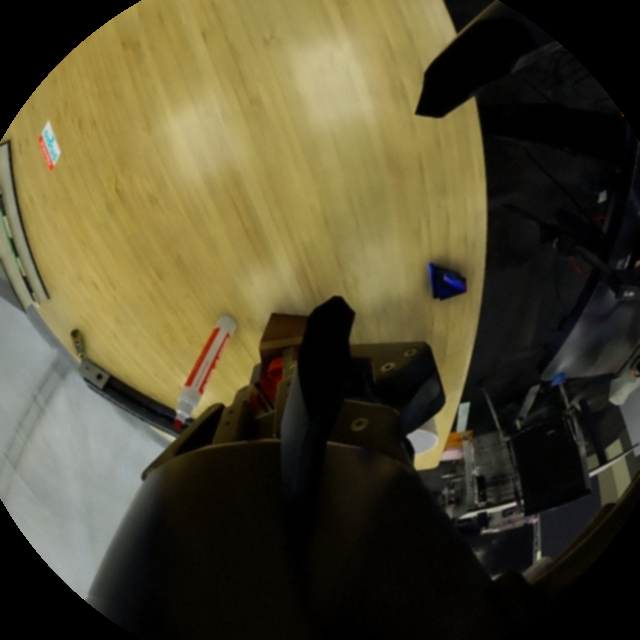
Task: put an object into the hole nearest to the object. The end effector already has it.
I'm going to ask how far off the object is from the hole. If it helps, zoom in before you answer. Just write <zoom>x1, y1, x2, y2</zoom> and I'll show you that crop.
<zoom>230, 310, 330, 410</zoom>
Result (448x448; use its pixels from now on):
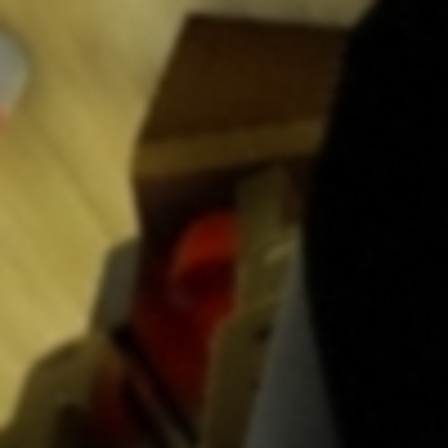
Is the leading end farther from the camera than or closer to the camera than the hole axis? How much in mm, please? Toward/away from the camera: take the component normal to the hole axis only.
0 mm
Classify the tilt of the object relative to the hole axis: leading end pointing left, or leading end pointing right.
Right
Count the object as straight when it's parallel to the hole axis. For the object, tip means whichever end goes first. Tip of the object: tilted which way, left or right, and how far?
3° to the right
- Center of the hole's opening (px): (229, 254)
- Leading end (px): (227, 257)
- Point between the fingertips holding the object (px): (223, 264)
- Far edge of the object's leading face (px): (234, 301)
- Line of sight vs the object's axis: 22°
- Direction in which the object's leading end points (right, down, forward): [-0.15, -0.19, 0.97]
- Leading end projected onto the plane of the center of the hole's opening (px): (227, 254)
